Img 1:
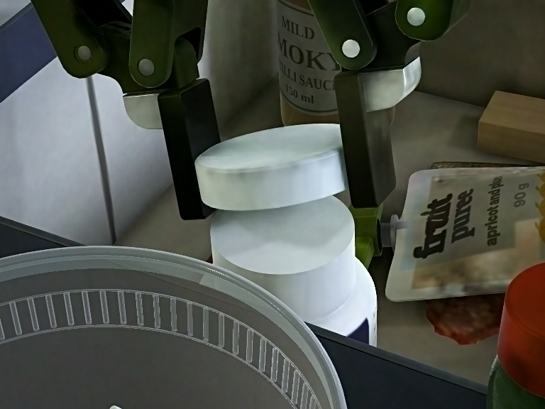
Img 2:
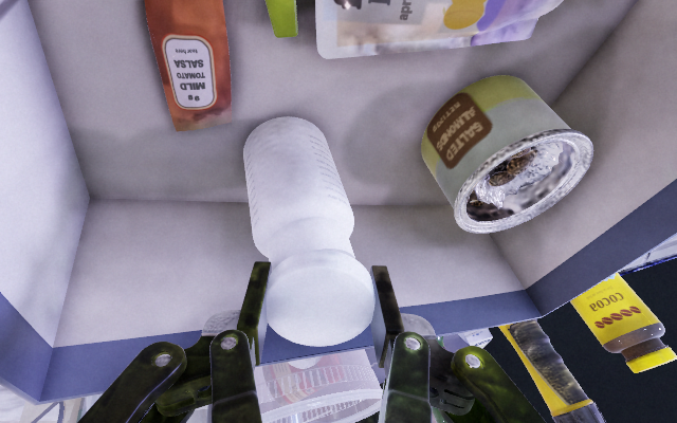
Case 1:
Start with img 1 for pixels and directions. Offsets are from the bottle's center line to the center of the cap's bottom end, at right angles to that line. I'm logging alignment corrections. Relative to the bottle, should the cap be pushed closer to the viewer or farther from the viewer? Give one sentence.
It should be pushed closer to the viewer.
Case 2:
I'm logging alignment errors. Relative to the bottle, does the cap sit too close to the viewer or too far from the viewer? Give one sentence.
It sits too far from the viewer.
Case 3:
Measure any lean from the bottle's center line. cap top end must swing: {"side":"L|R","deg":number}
{"side":"R","deg":7}
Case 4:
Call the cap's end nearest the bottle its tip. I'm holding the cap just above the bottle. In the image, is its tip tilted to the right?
Yes
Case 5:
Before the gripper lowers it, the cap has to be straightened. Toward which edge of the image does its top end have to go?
Right
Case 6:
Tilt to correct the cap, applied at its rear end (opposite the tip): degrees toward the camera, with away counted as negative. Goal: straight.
22°
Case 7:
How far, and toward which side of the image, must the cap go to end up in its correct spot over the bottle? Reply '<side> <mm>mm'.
left 1mm
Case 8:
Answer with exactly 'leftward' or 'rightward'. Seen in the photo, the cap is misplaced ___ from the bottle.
rightward
